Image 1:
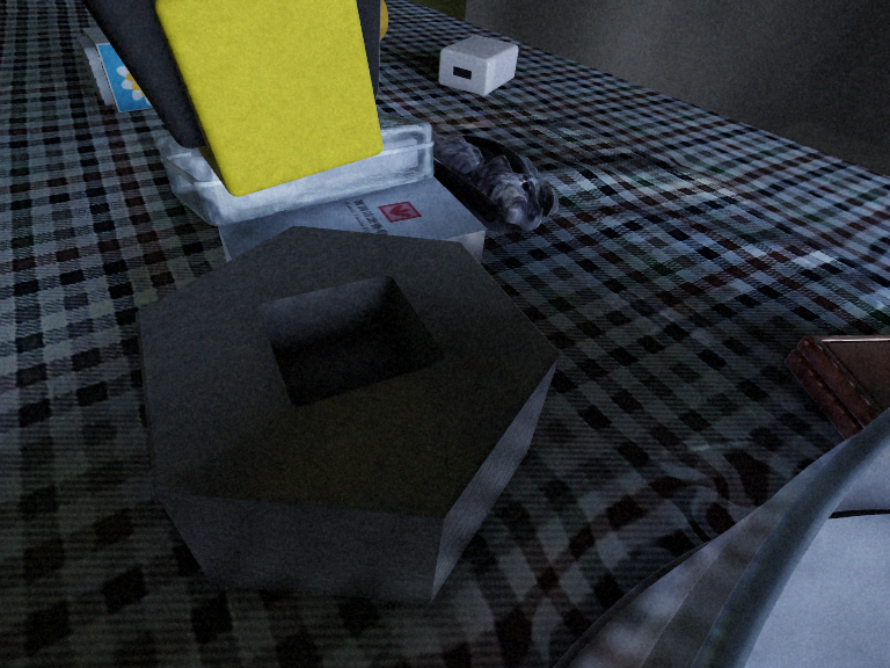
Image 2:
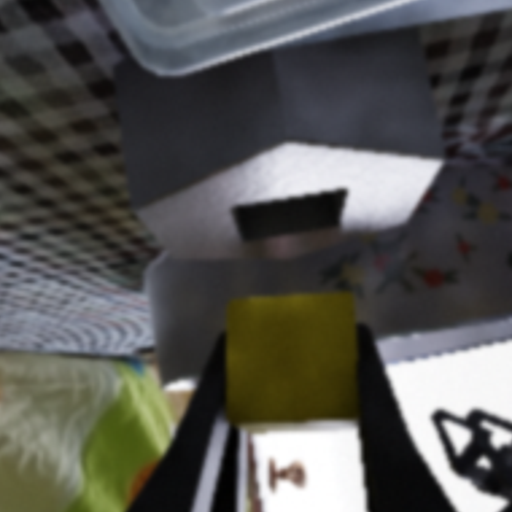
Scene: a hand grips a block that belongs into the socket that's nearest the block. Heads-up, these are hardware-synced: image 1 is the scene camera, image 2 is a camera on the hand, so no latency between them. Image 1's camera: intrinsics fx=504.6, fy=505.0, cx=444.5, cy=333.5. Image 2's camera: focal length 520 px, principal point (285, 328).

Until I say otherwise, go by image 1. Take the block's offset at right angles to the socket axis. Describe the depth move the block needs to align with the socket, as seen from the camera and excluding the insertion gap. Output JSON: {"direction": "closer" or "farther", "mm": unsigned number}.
{"direction": "closer", "mm": 17}
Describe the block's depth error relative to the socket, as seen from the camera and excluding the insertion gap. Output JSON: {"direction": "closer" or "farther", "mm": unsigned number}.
{"direction": "farther", "mm": 17}
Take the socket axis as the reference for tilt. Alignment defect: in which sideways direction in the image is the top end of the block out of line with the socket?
Left
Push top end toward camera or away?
toward
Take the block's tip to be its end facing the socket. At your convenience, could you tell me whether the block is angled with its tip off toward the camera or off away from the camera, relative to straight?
Toward
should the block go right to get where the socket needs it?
yes
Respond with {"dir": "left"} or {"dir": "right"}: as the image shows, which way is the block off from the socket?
{"dir": "left"}
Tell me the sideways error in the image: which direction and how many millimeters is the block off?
Left, 8 mm
